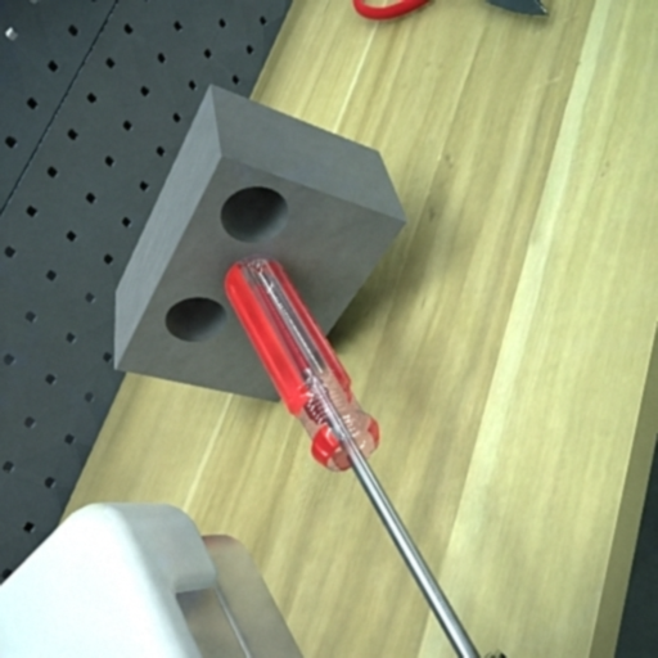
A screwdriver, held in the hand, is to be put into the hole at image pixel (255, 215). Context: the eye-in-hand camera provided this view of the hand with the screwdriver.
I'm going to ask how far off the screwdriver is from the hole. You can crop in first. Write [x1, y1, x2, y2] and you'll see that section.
[100, 0, 480, 380]
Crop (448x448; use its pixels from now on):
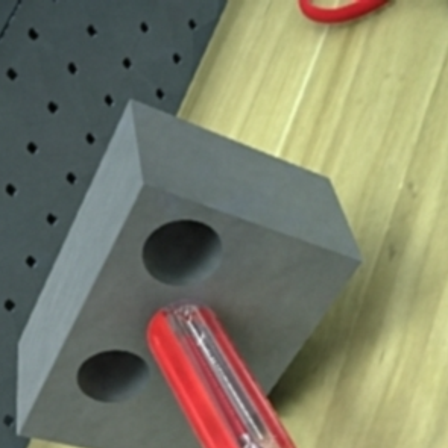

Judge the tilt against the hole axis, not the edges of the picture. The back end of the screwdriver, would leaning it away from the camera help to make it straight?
No

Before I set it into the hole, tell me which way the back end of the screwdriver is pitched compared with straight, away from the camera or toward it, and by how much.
Away from the camera by 5°
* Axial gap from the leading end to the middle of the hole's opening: 1.9 mm
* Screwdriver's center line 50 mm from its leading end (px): (242, 435)

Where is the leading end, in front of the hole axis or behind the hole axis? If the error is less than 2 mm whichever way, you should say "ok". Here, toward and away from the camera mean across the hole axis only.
Behind

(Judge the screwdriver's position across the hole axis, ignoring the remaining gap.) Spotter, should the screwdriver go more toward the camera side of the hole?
Yes
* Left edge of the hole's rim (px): (142, 260)
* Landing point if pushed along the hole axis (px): (175, 316)
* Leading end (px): (176, 320)
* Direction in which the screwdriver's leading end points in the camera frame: [-0.43, -0.69, 0.59]
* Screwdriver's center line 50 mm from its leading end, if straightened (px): (195, 439)
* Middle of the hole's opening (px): (183, 253)
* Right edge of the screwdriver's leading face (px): (203, 309)

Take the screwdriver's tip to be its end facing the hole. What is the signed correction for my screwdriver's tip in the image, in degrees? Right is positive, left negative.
15°

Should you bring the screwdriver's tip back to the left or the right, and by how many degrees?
The right, 15°
